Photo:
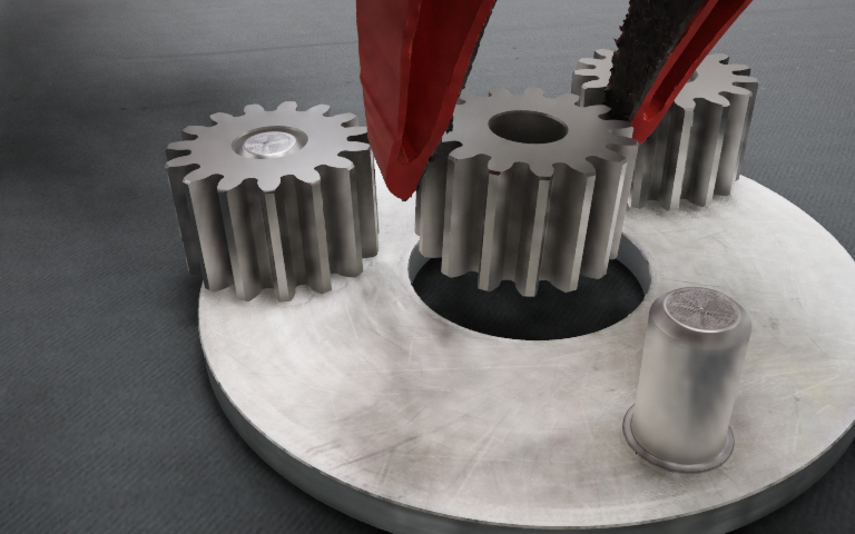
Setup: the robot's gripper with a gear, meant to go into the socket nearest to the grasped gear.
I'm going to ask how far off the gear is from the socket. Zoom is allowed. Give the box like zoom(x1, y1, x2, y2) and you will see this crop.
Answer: zoom(260, 30, 760, 530)
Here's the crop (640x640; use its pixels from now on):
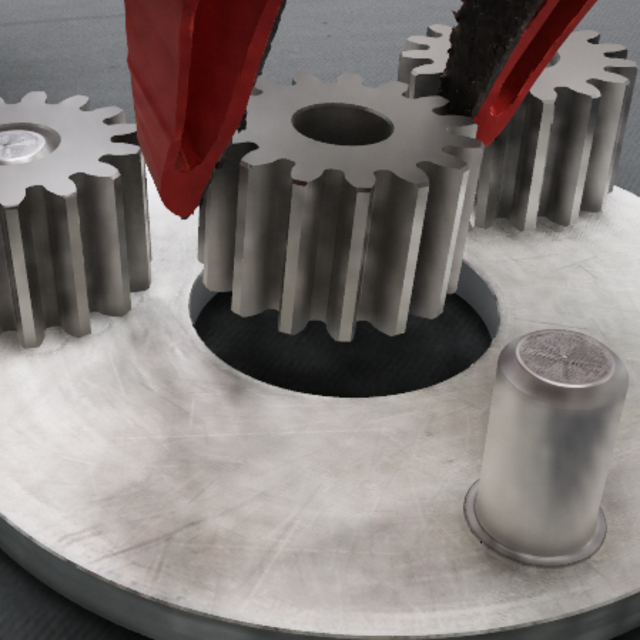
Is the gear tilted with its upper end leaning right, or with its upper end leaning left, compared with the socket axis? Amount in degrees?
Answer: 4 degrees right
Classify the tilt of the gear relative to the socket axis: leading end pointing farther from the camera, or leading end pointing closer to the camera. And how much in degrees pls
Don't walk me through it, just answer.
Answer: 1 degree closer
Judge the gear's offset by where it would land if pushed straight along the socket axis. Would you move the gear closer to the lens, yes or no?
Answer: Yes
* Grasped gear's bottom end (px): [326, 267]
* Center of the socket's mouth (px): [342, 300]
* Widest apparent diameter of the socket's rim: 310 px
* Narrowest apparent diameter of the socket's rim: 169 px
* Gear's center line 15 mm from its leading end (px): [335, 186]
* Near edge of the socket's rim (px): [339, 397]
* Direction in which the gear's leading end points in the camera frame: [-0.04, 0.83, 0.55]
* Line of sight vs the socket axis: 56 degrees
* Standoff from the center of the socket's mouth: 5.5 mm
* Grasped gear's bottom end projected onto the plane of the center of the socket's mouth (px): [325, 295]
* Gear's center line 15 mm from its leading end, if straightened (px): [329, 186]
